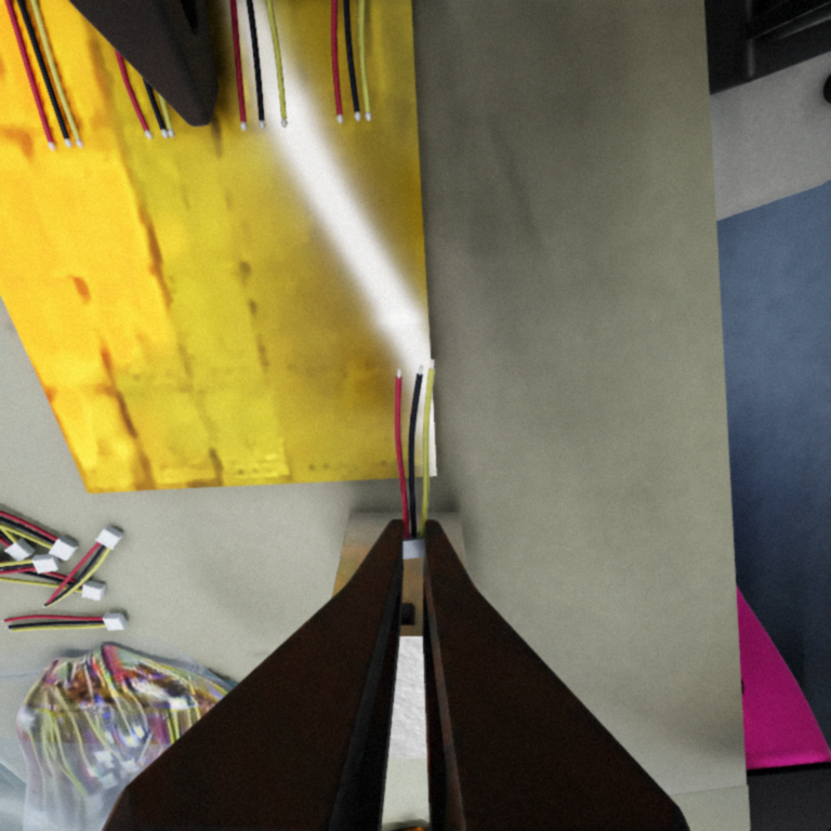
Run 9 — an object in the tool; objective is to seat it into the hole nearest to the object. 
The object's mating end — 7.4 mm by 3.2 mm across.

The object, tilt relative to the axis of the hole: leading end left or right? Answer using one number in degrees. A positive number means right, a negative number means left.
-0.8
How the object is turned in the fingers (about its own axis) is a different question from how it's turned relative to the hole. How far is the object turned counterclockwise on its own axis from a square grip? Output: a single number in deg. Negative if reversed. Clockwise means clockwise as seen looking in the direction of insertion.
11.1
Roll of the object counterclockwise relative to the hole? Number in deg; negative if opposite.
9.8
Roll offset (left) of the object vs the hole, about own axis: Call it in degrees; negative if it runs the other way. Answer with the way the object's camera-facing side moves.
-9.8
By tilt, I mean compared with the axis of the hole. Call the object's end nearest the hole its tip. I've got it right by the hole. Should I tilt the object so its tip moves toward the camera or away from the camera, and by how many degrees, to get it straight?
Tip toward the camera, 4.7°
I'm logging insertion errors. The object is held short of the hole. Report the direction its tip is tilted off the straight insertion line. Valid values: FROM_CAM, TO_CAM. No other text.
FROM_CAM
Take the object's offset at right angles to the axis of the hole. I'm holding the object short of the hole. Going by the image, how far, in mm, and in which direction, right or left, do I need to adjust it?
6 mm, left
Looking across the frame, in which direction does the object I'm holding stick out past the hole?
To the right.
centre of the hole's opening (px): (391, 613)
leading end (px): (413, 554)
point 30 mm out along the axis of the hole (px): (388, 523)
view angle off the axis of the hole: 41.5°
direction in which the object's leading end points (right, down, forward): [-0.01, 0.87, 0.50]
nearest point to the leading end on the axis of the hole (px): (389, 555)
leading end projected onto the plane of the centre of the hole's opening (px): (414, 612)
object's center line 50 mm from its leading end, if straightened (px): (412, 363)
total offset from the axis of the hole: 6 mm
